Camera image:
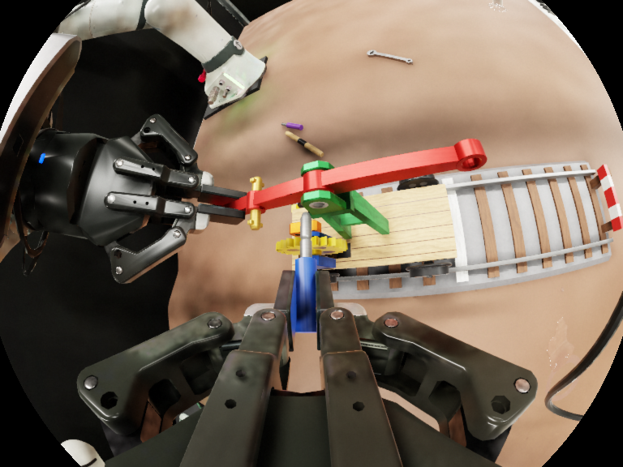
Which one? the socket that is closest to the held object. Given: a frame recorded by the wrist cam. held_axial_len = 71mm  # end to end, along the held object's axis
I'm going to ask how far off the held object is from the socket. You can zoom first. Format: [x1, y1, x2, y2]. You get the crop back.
[260, 190, 360, 290]
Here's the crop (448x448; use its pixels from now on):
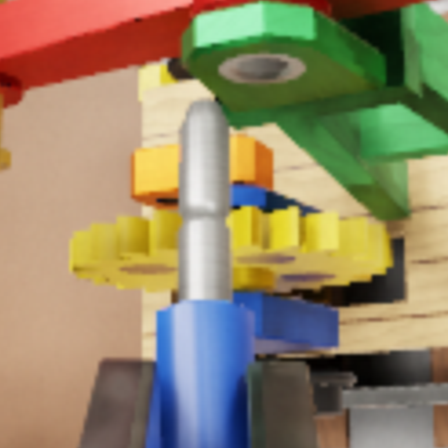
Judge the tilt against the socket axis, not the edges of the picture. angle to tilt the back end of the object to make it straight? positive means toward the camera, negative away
-14°
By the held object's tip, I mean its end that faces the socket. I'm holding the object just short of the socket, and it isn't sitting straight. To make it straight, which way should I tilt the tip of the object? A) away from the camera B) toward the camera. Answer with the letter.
B
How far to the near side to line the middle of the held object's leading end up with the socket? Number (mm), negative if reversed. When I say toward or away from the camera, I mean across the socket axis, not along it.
+3
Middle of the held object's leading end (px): (204, 107)
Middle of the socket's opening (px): (261, 68)
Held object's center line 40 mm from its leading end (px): (204, 381)
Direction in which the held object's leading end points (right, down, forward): [-0.01, -0.89, 0.46]
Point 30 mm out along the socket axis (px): (268, 281)
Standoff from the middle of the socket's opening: 5 mm
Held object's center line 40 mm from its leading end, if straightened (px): (209, 394)
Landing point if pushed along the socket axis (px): (204, 76)
